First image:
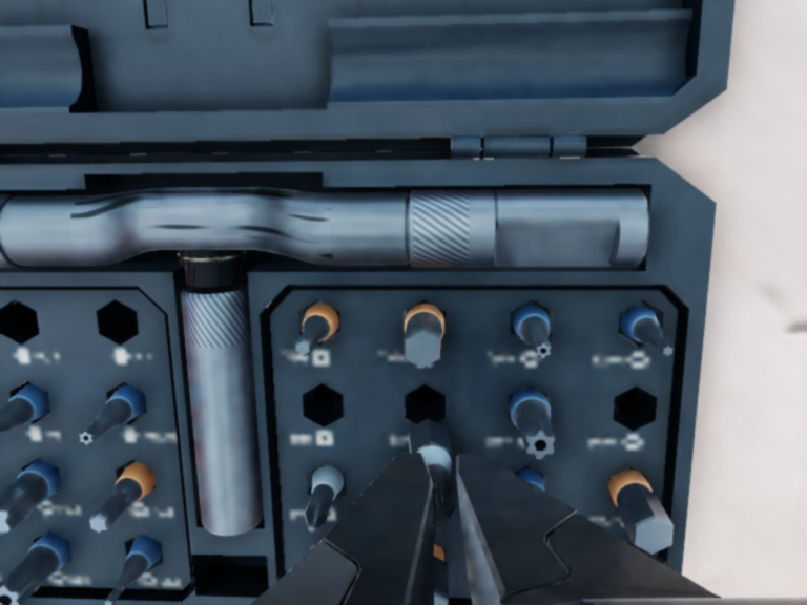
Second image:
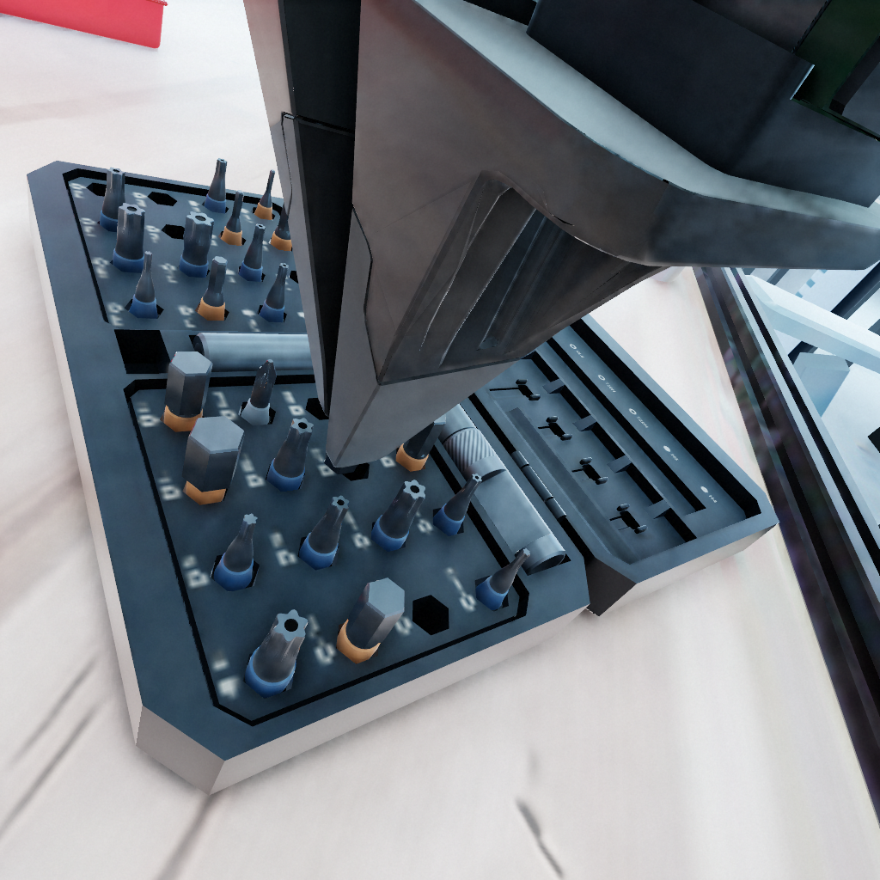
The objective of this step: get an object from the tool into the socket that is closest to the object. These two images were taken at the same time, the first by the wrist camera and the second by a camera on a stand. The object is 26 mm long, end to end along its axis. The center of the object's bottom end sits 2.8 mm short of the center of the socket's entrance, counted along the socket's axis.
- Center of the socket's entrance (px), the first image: (425, 406)
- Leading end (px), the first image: (427, 436)
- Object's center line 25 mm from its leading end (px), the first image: (441, 516)
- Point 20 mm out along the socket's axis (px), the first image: (421, 459)
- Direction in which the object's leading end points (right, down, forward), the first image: [-0.04, -0.24, 0.97]
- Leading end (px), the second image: (339, 462)
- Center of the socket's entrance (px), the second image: (353, 467)
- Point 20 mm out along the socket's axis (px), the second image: (383, 399)
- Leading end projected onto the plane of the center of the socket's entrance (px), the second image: (335, 471)
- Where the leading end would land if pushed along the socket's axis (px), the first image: (427, 429)
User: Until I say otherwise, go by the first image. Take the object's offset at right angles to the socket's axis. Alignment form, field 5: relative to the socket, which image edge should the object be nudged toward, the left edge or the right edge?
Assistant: Left edge
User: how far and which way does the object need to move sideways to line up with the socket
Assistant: 0.7 mm left
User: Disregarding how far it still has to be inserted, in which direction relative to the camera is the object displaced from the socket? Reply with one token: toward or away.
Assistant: away
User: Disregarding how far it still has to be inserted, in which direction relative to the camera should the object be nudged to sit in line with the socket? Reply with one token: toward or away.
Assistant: toward
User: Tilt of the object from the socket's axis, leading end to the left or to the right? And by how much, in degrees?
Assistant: Left, 6 degrees
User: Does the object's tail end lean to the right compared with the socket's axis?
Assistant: Yes
